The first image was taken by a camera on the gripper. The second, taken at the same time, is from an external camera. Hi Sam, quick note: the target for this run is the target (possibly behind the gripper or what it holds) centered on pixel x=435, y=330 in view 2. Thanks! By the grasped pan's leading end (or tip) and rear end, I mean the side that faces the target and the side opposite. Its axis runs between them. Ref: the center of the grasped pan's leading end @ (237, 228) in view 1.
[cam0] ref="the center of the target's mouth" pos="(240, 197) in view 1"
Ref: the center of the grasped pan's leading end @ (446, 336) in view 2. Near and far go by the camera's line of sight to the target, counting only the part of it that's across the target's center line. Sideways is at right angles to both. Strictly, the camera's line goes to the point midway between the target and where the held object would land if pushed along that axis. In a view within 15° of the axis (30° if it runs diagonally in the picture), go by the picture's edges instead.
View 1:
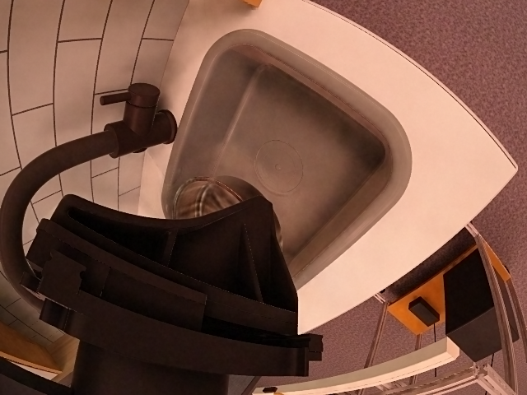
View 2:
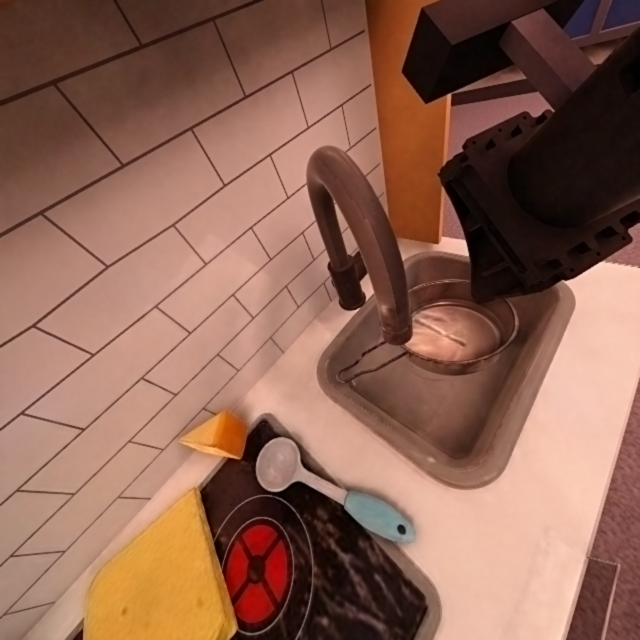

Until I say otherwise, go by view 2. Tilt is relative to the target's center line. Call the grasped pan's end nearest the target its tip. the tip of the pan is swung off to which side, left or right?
right
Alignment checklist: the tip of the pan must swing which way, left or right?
left
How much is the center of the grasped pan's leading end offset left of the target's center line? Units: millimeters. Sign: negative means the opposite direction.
-10
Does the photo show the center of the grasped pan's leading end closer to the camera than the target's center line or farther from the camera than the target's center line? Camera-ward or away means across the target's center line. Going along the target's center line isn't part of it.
closer
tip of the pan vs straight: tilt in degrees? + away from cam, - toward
-4°
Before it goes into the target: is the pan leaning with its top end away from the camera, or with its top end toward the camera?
away
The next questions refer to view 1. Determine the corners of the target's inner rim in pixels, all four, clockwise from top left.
(221, 28), (417, 159), (257, 309), (161, 215)
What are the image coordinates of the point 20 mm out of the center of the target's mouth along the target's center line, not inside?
(225, 206)
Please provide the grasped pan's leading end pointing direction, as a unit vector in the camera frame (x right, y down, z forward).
[0.55, -0.28, 0.78]
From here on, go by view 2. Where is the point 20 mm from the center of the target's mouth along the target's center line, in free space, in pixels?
(435, 318)
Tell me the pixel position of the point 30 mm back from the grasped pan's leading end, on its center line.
(446, 314)
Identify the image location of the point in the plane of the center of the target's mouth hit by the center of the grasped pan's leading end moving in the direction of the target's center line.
(445, 345)
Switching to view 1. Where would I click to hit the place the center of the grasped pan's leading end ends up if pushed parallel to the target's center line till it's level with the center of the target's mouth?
(248, 219)
